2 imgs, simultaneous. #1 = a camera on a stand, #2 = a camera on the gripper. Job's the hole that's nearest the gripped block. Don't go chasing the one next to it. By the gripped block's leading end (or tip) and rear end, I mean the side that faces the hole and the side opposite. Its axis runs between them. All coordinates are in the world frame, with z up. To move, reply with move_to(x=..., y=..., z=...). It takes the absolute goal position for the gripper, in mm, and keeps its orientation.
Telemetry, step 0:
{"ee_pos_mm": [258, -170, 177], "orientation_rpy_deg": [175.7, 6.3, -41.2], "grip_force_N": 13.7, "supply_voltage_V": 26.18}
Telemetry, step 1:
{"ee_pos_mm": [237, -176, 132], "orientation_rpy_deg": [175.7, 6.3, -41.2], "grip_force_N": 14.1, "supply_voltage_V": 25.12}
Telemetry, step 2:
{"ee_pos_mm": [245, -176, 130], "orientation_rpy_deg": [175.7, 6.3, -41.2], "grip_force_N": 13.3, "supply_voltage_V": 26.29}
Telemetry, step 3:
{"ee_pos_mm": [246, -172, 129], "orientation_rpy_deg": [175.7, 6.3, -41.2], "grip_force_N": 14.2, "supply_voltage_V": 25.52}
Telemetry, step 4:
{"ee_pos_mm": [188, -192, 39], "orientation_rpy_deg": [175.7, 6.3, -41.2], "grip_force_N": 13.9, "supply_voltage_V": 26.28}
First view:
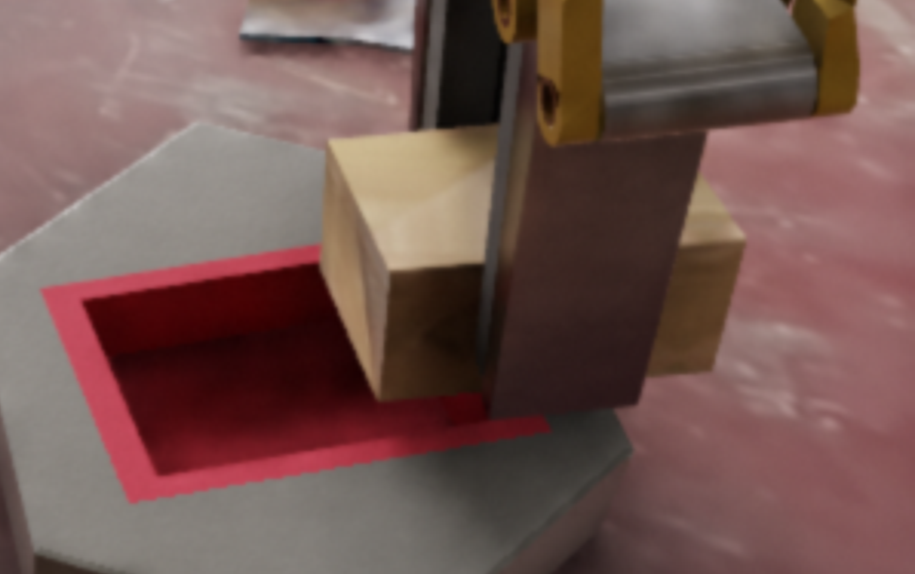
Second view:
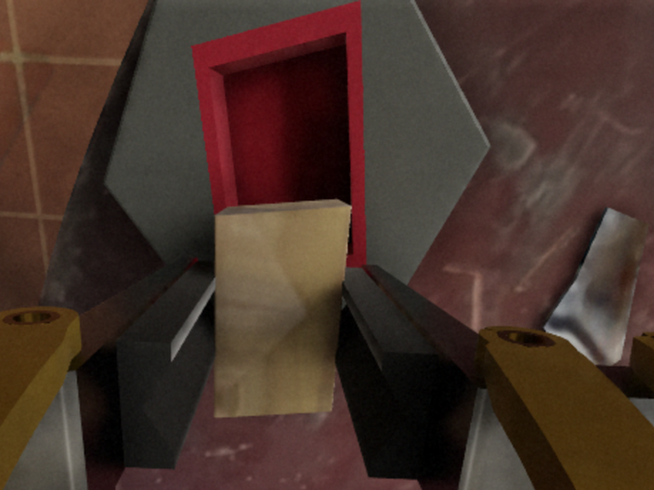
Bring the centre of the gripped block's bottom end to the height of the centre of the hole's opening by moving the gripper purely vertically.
move_to(x=188, y=-192, z=32)
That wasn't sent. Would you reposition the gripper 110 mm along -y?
move_to(x=188, y=-302, z=39)
